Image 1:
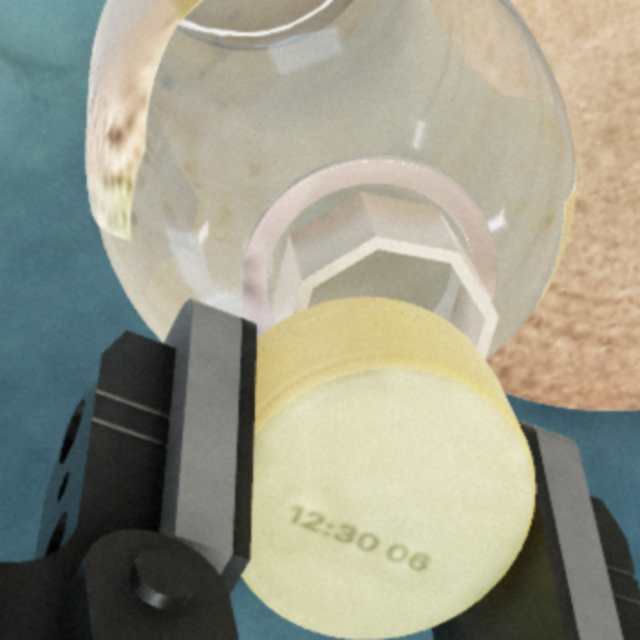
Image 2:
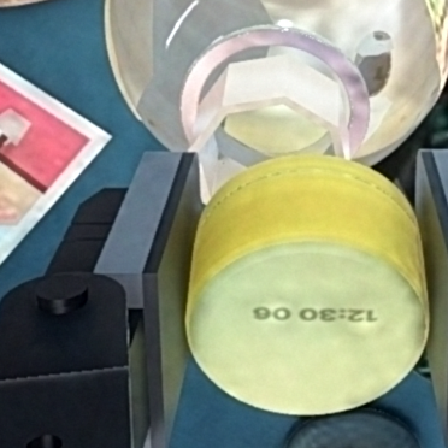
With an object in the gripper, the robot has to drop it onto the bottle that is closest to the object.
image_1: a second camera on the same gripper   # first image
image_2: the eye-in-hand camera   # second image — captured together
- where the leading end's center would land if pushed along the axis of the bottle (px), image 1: (330,338)
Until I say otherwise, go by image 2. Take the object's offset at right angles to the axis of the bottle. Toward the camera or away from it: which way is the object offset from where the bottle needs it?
Toward
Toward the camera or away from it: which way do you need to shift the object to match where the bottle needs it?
Away
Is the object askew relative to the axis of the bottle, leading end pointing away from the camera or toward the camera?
toward
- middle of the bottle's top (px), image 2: (269,165)
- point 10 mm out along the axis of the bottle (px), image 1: (404,377)
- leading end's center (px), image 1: (357,433)
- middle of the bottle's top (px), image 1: (390,338)
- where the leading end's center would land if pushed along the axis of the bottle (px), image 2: (311,151)
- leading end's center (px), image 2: (308,242)
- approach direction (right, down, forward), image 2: [-0.03, -0.47, 0.88]
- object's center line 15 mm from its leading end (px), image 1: (380,501)
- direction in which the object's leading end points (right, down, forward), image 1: [-0.19, -0.47, 0.86]
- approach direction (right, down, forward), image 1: [-0.18, -0.51, 0.84]
